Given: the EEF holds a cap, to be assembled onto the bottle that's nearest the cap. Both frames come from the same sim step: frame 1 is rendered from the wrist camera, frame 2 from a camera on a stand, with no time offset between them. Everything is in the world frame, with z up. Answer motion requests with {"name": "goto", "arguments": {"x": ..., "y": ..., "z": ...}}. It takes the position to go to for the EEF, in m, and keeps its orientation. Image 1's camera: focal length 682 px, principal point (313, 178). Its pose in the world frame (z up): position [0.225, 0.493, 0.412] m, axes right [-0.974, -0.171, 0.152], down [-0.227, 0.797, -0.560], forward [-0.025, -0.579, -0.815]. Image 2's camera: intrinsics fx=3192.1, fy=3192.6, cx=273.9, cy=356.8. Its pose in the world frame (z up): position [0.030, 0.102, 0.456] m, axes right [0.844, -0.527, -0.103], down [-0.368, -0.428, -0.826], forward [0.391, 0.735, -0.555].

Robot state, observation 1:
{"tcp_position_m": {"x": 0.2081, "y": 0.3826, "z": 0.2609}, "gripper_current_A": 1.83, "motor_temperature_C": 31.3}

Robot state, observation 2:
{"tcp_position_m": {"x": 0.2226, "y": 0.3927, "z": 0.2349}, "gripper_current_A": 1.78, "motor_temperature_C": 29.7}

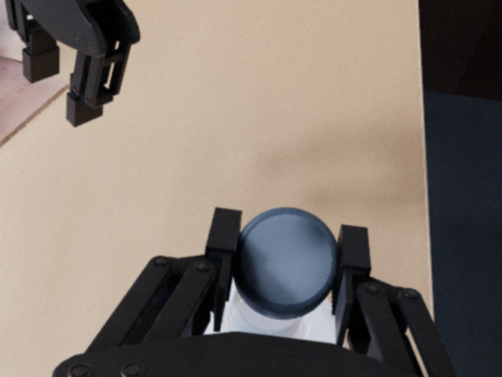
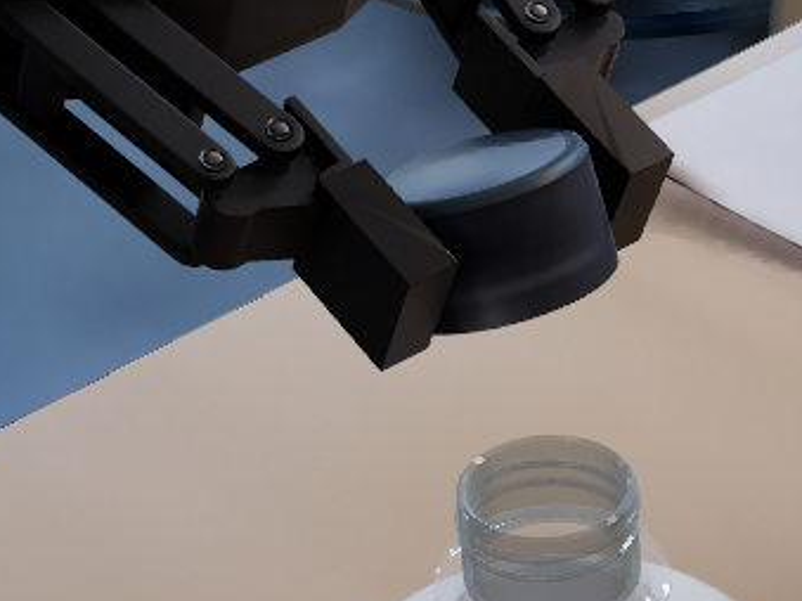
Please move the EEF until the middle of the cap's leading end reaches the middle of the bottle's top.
{"name": "goto", "arguments": {"x": 0.2246, "y": 0.3894, "z": 0.2042}}

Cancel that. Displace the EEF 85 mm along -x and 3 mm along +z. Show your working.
Now at {"x": 0.2226, "y": 0.3927, "z": 0.2349}
Move by {"x": -0.0850, "y": 0.0000, "z": 0.0030}
x: 0.2226 - 0.0850 = 0.1376
y: 0.3927 + 0.0000 = 0.3927
z: 0.2349 + 0.0030 = 0.2379
So: {"name": "goto", "arguments": {"x": 0.1376, "y": 0.3927, "z": 0.2379}}
